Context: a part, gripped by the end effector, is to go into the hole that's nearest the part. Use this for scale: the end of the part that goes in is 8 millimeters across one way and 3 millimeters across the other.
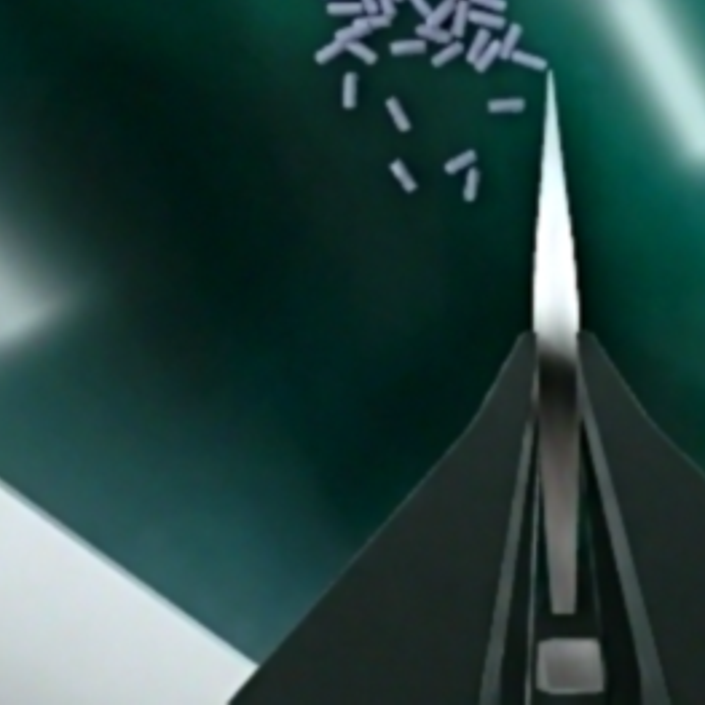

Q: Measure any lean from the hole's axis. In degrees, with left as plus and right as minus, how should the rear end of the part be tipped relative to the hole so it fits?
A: +4°
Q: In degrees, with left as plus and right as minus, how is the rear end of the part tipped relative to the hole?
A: -4°
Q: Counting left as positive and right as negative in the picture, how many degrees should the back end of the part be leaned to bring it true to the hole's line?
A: 4°
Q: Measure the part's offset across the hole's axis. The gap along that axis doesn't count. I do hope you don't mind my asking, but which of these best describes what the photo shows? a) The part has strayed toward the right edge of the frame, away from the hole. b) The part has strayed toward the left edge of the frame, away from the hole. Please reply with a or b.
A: b
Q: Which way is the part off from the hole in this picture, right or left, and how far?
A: Left, 0.9 mm
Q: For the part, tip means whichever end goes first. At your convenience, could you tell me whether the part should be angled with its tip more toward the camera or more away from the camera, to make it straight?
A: Away
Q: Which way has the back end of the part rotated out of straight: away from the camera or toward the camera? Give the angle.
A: Away from the camera, 5°
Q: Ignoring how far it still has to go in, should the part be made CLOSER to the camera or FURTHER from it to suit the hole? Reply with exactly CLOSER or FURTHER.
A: CLOSER
